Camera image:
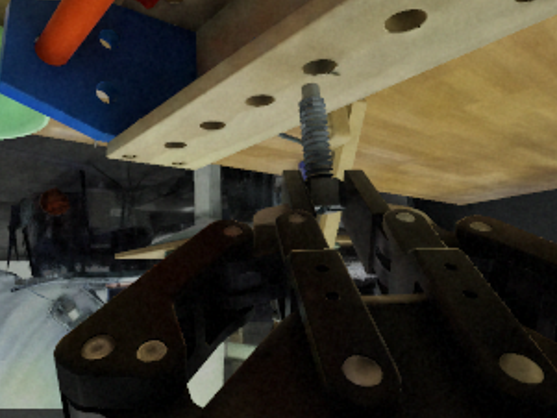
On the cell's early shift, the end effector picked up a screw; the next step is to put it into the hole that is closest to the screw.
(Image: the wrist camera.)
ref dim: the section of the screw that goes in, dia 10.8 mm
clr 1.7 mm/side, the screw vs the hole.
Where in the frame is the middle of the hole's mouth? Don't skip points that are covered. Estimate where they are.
(319, 67)

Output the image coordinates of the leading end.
(310, 86)

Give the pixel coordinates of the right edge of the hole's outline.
(336, 65)

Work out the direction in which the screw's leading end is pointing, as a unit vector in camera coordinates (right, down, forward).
[-0.04, -0.94, 0.33]

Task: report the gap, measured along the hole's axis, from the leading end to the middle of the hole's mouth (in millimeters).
8.9

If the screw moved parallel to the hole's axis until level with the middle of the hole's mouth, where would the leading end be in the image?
(307, 66)

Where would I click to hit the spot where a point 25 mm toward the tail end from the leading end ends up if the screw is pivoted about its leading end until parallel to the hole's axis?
(316, 144)

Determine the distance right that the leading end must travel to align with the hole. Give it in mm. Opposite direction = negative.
4.7

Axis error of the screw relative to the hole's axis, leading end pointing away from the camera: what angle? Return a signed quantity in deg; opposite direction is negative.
1

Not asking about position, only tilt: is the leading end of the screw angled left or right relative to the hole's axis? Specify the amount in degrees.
1 deg right
